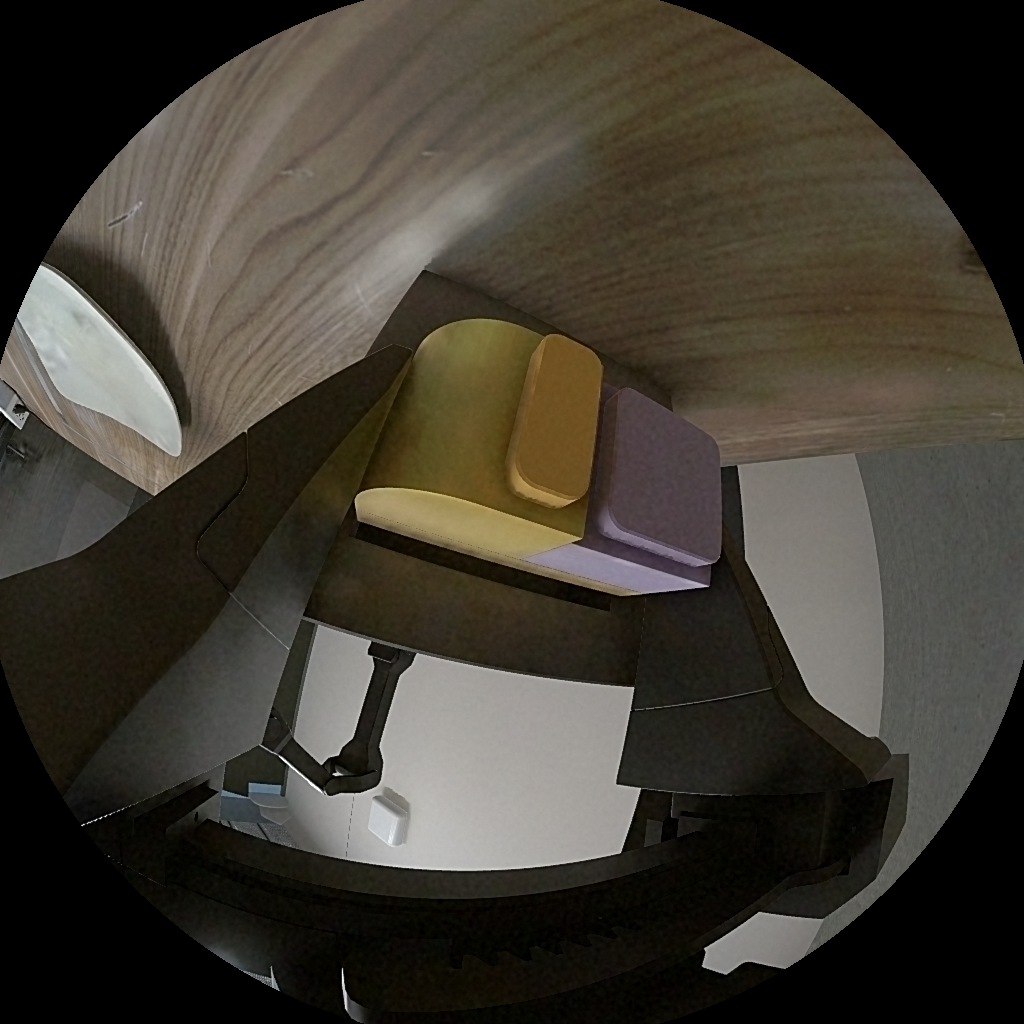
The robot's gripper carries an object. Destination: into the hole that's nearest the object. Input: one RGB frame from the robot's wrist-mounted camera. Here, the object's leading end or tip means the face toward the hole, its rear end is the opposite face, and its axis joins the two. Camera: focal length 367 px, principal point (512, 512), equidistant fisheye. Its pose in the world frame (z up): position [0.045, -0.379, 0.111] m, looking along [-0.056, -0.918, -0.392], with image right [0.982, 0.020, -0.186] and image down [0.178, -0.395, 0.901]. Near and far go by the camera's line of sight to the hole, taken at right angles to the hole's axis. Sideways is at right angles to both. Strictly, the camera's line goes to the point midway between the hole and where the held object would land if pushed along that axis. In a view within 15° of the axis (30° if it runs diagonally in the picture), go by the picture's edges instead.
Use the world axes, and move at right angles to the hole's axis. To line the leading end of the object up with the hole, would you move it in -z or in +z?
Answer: +z
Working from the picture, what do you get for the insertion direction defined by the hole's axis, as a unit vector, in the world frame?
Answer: [-0.40, -0.92, 0.00]
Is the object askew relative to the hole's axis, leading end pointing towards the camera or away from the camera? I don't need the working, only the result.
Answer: Away
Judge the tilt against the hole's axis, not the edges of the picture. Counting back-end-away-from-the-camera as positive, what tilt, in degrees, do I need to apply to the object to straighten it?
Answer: 5 degrees
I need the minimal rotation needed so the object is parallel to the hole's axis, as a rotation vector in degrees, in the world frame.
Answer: [-4, 2, -2]
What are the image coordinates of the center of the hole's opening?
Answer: (507, 513)
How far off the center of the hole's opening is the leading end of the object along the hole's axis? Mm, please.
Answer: 3.7 mm
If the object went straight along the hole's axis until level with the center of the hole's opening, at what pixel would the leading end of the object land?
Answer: (510, 502)
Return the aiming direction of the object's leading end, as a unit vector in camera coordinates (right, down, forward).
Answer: [-0.36, 0.24, 0.90]
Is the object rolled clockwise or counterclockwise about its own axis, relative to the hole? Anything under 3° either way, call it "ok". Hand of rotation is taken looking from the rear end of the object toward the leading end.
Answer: ok
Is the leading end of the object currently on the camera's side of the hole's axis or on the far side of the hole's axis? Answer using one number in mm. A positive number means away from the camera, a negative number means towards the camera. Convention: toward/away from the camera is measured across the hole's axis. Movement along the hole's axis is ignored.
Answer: 2.4
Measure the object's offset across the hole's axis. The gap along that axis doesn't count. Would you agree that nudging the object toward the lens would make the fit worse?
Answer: No
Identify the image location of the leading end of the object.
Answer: (517, 497)
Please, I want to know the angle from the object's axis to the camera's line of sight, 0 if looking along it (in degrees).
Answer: 28°
